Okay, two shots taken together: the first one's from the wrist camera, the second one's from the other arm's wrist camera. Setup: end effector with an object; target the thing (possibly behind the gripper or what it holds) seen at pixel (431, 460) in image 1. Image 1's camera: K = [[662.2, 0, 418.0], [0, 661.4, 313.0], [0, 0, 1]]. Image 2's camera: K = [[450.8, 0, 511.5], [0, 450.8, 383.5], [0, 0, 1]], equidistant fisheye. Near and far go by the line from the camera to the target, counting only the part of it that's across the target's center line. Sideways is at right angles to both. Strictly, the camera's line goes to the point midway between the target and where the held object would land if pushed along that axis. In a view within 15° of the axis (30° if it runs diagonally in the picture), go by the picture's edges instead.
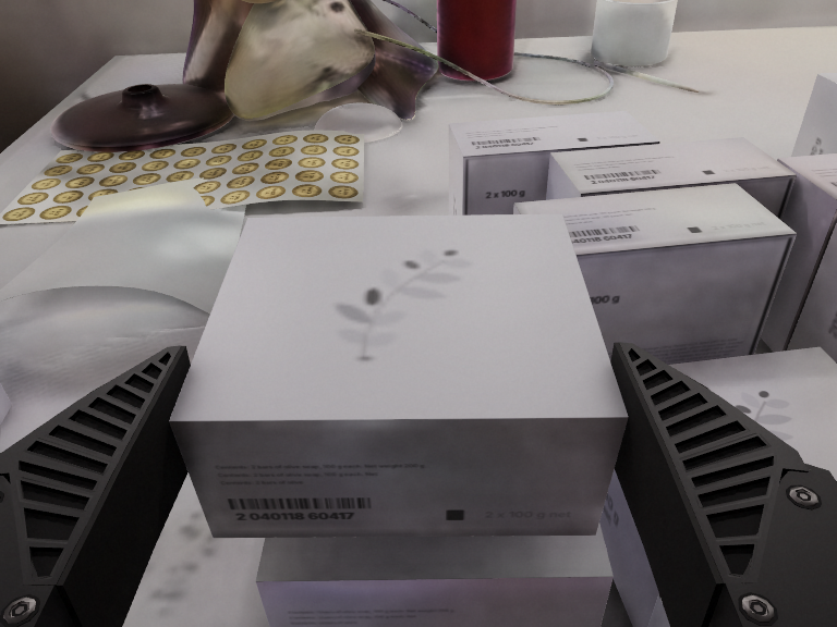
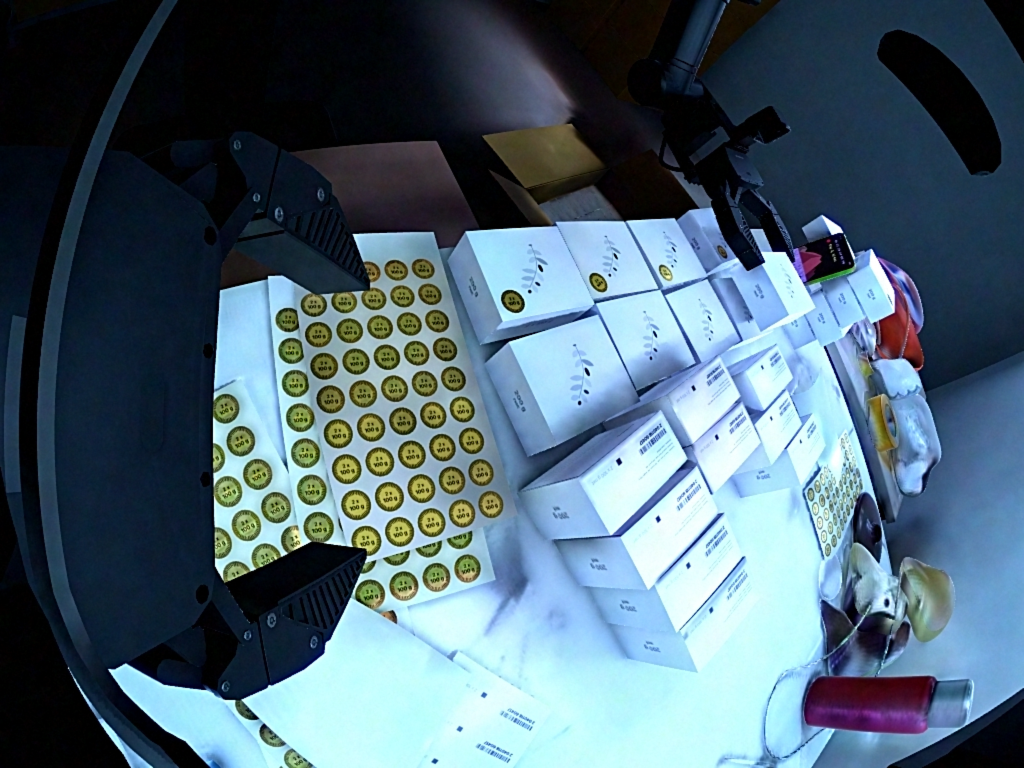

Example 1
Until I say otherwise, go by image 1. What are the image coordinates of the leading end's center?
[406, 414]
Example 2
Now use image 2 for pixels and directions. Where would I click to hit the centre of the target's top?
[746, 305]
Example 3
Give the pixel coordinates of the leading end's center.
[761, 297]
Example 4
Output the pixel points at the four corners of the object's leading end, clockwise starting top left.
[728, 271], [761, 268], [790, 322], [760, 332]
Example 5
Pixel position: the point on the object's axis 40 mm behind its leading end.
[783, 283]
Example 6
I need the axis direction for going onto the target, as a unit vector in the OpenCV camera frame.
[-0.45, 0.32, 0.84]
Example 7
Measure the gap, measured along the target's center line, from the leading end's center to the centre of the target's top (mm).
23 mm
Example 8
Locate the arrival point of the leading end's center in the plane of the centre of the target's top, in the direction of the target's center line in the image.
[748, 305]
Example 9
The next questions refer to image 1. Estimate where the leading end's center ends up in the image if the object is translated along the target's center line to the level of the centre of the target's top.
[409, 462]
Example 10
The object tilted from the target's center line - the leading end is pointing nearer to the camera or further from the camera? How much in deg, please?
Further, 3°
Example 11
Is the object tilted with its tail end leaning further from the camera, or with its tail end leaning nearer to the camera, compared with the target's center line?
Nearer
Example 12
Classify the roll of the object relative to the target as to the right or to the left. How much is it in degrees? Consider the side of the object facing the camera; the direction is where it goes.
0°
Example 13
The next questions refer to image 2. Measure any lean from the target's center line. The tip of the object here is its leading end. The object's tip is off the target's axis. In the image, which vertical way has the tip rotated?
Down
